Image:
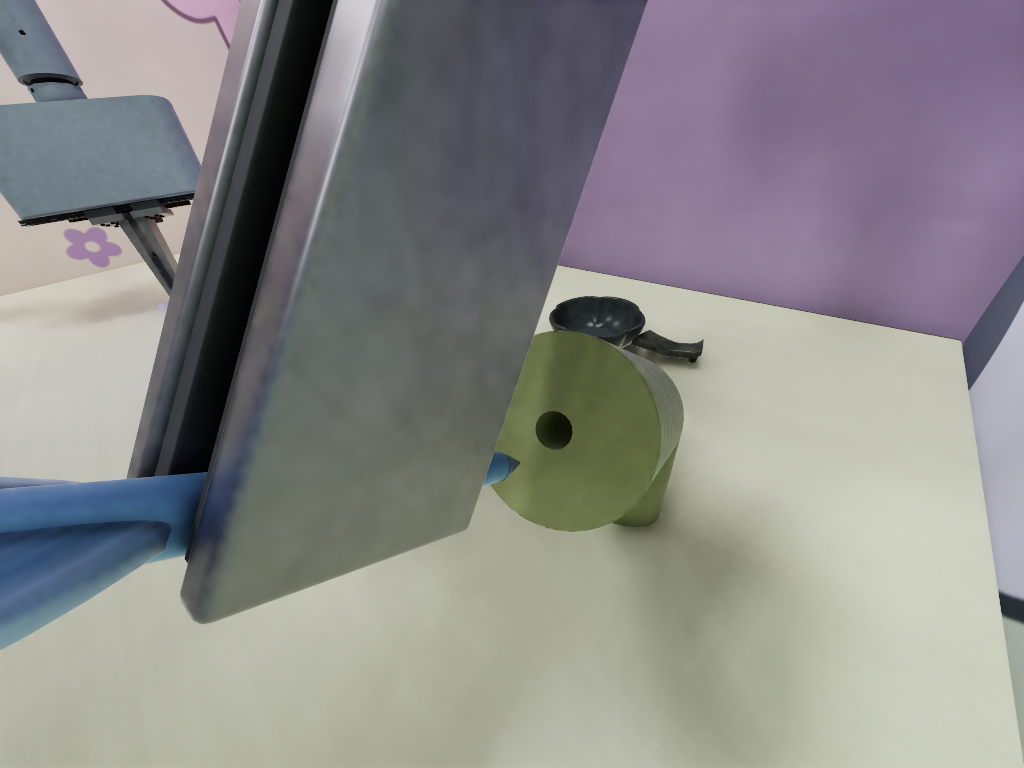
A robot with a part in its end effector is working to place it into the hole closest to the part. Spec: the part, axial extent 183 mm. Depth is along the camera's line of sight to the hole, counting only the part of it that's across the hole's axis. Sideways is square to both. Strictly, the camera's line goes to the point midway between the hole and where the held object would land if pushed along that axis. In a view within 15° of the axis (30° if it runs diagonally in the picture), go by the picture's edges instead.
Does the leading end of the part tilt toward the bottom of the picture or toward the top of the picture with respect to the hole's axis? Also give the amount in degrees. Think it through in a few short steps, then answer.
Leading end at [519, 462]
50 mm back along its center line: [284, 502]
If it were straight, that would be at [284, 552]
The difference has a component of 47.5 px toward the top of the picture
At about 10.21 px/mm, that's 47.5 / 10.21 = 4.7 mm
Its tail end leans asin(4.7 / 50) = 5° that way, so its leading end points toward the bottom of the picture
Answer: 5° down
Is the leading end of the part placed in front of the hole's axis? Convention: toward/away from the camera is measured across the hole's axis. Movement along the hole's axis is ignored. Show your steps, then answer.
Leading end at [519, 462], hole at [553, 430]
Gap along the axis ≈ 6.8 mm
Pushed straight in, it lands at [532, 457]
Its miss has a component of 28.0 px away from the viewer
Scale that way ≈ 3.87 px/mm
Offset = 28.0 / 3.87 = 7.2 mm
Answer: no
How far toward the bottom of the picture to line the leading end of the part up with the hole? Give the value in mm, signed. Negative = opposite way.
-4.5
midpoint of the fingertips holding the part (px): [326, 513]
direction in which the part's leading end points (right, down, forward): [0.49, 0.11, 0.86]
